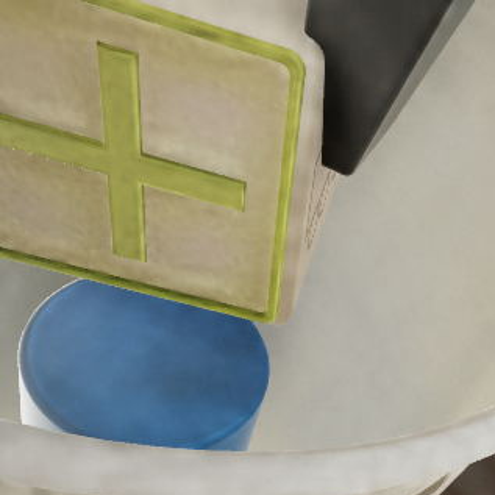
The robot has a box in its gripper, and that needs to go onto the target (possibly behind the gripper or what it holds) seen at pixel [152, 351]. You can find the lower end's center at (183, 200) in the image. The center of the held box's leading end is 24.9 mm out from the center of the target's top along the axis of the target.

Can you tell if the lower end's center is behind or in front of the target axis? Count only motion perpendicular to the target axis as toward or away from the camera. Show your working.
Lower end at (183, 200), target at (152, 351)
Gap along the axis ≈ 24.9 mm
Pushed straight on, it lands at (161, 342)
Its miss has a component of 10.5 px away from the viewer
Scale that way ≈ 6.2 px/mm
Offset = 10.5 / 6.2 = 1.7 mm
So: behind

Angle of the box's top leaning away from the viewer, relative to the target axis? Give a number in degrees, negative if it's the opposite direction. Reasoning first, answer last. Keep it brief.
If it were straight, the box would be seen about 47° from end-on
It's seen about 49° from end-on
Its top leans 49 - 47 = 2° away from the viewer, so its lower end points toward the viewer
So: 2

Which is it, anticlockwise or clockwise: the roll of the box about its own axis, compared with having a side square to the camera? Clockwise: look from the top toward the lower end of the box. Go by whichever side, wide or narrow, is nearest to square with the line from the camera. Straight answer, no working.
clockwise

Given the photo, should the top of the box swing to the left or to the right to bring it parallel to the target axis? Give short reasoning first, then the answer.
Lower end at (183, 200)
20 mm back along its center line: (187, 26)
If it were straight, that would be at (210, 35)
The difference has a component of 24.2 px to the left
At about 12.36 px/mm, that's 24.2 / 12.36 = 2.0 mm
Its top leans asin(2.0 / 20) = 6° that way, so its lower end points to the right
So: right
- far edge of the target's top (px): (165, 266)
